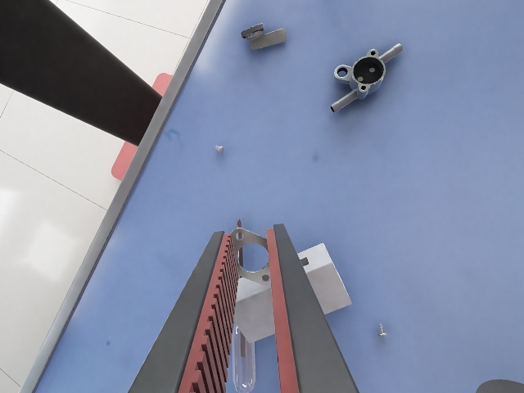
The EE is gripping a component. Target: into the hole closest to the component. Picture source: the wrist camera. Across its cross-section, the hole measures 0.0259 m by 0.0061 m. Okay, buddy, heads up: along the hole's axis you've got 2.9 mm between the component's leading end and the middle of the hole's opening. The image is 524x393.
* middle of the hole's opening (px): [283, 270]
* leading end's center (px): [269, 283]
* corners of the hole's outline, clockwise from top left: [258, 277], [306, 256], [309, 264], [258, 285]
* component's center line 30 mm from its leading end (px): [235, 229]
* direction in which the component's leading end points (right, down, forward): [0.48, 0.84, 0.25]
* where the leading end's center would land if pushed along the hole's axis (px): [272, 288]
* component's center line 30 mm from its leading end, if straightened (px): [237, 229]
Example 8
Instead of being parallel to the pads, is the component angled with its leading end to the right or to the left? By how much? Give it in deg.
right, 22°
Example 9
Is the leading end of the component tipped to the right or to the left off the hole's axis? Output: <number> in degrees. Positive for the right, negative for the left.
+1
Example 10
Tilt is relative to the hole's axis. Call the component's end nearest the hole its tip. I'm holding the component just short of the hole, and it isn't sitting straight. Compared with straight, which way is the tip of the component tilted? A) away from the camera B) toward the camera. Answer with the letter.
B
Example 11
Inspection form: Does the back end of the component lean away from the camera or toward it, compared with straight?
The back end leans 3° away from the camera.
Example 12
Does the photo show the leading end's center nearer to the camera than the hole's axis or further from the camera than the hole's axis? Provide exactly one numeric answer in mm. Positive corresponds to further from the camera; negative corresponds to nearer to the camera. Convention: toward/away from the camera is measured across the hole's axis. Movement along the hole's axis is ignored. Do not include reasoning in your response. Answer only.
-7.2
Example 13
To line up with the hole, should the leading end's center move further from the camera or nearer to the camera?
further
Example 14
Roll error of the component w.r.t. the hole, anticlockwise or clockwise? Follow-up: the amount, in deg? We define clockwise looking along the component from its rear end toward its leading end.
anticlockwise, 2°
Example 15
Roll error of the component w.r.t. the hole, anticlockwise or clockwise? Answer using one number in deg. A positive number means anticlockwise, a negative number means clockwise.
+2
